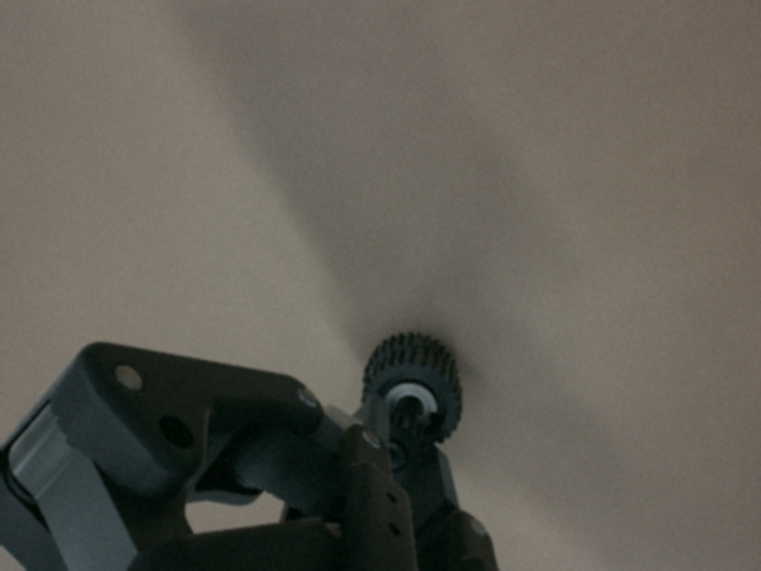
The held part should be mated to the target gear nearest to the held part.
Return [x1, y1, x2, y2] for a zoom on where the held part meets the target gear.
[270, 280, 540, 550]
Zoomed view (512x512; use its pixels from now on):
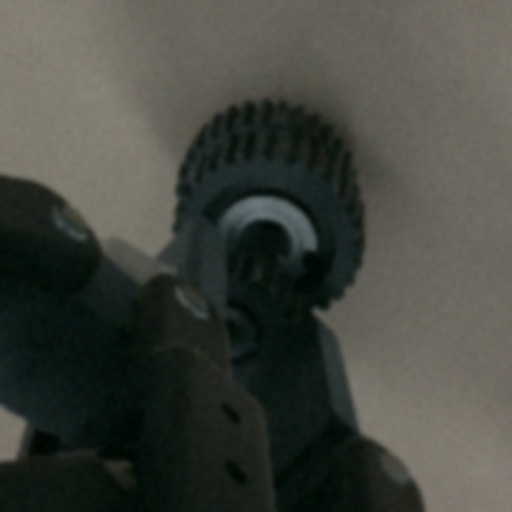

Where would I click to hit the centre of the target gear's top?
[266, 241]

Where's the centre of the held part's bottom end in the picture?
[236, 300]

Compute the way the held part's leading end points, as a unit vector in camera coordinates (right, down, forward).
[0.18, -0.28, 0.94]

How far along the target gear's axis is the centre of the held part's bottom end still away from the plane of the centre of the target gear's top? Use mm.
3 mm

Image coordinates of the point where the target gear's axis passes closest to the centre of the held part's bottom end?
[264, 250]

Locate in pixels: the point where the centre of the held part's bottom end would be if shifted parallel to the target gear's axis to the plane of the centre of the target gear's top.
[239, 291]

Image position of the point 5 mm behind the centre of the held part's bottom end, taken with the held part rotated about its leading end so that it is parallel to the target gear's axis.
[232, 316]

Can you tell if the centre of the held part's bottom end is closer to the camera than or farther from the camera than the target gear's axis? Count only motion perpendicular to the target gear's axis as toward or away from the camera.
farther

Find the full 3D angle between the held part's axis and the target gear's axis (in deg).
0.5 degrees
